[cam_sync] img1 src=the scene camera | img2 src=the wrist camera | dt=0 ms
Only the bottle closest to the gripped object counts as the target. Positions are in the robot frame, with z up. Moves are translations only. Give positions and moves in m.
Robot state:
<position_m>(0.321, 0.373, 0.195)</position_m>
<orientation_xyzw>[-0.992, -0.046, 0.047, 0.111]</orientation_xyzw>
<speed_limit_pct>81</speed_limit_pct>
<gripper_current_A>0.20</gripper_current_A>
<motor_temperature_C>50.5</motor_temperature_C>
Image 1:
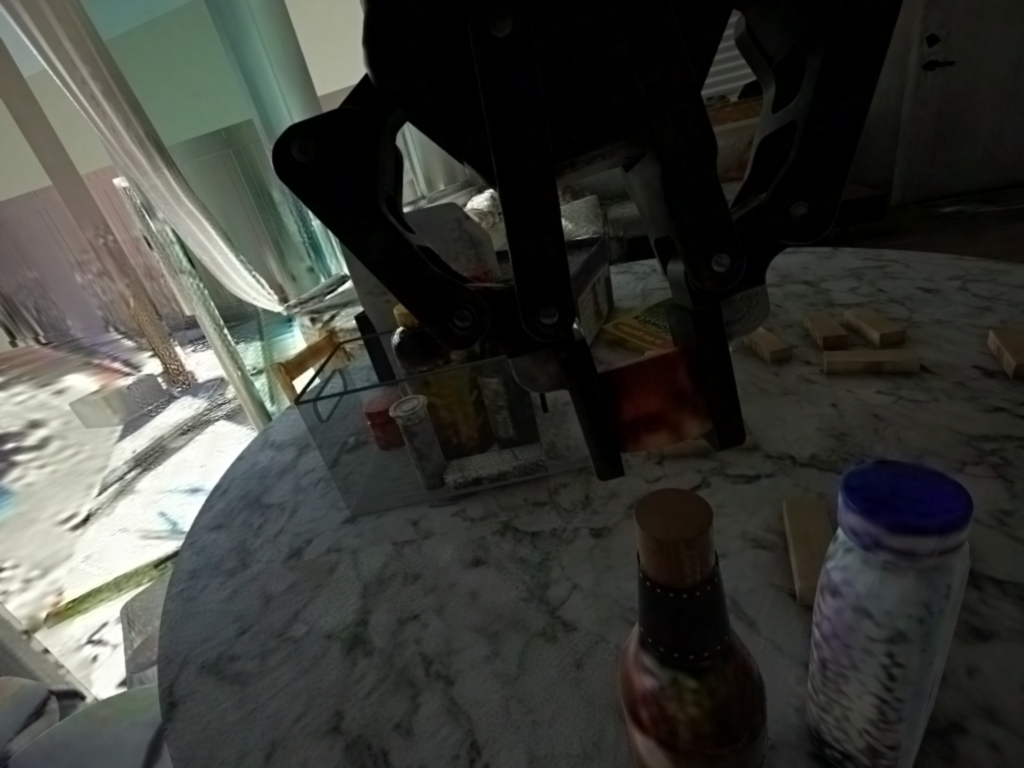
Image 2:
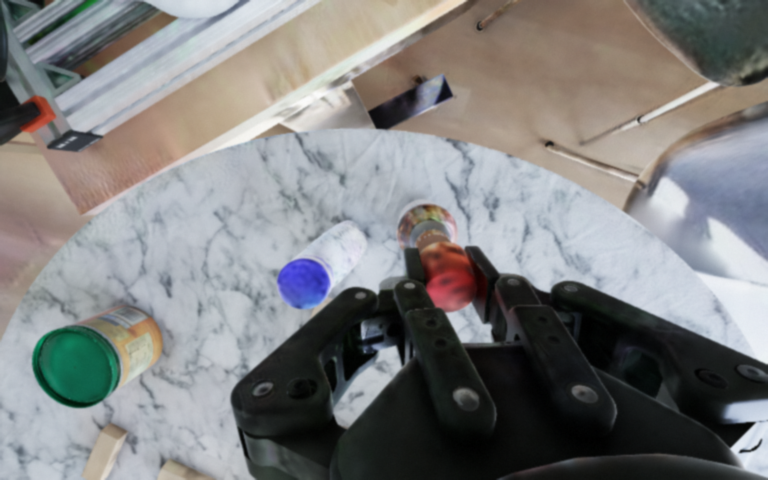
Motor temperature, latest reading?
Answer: 50.5 C
